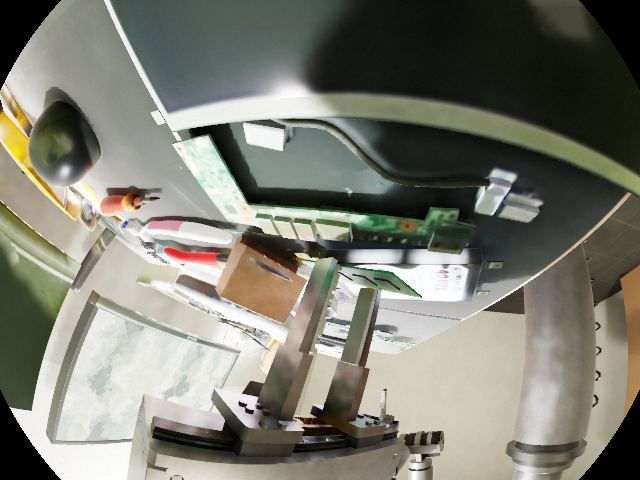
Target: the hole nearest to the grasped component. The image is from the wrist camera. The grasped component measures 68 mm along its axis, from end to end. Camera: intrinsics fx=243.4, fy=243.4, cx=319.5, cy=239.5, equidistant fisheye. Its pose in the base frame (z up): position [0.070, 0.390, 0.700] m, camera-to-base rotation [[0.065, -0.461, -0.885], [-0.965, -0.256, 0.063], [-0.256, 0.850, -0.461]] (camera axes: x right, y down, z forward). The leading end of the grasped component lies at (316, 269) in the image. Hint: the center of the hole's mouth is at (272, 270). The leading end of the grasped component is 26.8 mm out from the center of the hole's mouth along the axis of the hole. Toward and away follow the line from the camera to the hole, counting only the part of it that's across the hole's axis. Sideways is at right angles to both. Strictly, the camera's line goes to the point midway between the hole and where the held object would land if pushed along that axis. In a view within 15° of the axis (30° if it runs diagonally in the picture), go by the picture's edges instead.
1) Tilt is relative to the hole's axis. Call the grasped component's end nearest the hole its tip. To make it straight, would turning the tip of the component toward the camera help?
No

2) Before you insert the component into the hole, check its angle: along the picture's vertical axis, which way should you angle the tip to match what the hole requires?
Up

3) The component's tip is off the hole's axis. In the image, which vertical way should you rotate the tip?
Up

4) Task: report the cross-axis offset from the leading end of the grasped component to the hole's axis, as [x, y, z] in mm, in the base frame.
[5.7, 13.9, 12.8]

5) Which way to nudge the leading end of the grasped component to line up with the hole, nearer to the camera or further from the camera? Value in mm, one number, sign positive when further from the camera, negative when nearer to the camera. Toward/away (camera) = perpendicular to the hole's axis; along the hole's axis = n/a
-16

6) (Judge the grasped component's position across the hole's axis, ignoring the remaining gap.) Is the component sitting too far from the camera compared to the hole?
Yes

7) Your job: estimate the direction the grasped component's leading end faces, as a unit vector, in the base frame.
[-0.74, 0.63, -0.23]

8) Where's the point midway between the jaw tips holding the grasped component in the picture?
(351, 277)

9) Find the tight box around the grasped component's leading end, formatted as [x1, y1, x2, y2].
[298, 258, 332, 279]

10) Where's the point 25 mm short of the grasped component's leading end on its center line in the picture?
(343, 274)

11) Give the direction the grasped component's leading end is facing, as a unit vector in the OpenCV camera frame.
[-0.60, -0.02, 0.80]

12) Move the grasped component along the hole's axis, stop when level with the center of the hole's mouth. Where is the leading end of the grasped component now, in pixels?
(296, 262)

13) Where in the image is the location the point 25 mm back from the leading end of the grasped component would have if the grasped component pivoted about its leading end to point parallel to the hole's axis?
(340, 278)
